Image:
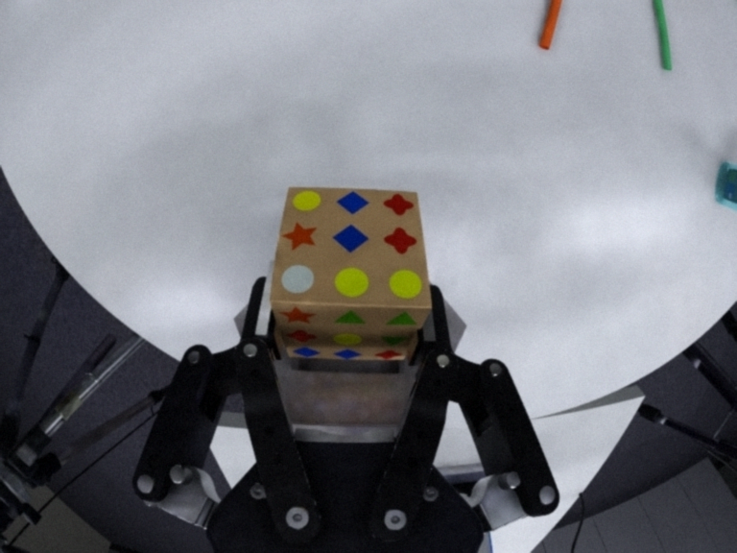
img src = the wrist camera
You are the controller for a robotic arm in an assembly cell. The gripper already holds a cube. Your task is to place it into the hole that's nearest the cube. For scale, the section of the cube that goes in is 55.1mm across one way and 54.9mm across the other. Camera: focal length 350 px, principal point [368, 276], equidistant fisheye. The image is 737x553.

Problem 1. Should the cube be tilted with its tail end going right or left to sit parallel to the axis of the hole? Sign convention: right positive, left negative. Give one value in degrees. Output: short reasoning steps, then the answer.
Leading end at [349, 308]
50 mm back along its center line: [349, 246]
If it were straight, that would be at [349, 233]
The difference has a component of 0.6 px right
At about 2.66 px/mm, that's 0.6 / 2.66 = 0.2 mm
Its tail end leans asin(0.2 / 50) = 0° that way
So: 0
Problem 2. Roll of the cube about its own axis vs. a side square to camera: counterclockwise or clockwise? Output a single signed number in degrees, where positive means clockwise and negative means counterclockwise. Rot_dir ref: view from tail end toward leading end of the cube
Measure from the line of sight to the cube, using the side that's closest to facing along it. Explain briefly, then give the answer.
Across its leading end, its midline runs from [294, 306] to [403, 308]
Square to the camera, that would run from [294, 307] to [403, 308]
So it's rolled about 0°
So: 0
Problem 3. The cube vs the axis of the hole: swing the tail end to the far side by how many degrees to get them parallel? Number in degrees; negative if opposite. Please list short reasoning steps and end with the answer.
Leading end at [349, 308]
50 mm back along its center line: [349, 246]
If it were straight, that would be at [349, 233]
The difference has a component of 12.4 px to the near side
At about 1.85 px/mm, that's 12.4 / 1.85 = 6.7 mm
Its tail end leans asin(6.7 / 50) = 8° that way, so its leading end points to the far side
So: 8
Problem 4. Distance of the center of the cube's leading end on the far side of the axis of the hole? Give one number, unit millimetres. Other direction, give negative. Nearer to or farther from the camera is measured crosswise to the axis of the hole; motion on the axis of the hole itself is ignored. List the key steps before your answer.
Leading end at [349, 308], hole at [349, 323]
Gap along the axis ≈ 13.3 mm
Pushed straight in, it lands at [348, 322]
Its miss has a component of 1.1 px to the far side
Scale that way ≈ 1.62 px/mm
Offset = 1.1 / 1.62 = 0.7 mm
So: 0.7
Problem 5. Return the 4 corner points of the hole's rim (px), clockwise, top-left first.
[302, 280], [400, 283], [406, 373], [290, 370]
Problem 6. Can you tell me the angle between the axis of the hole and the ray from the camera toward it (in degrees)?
32°
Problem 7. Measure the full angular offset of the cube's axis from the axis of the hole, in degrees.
8°
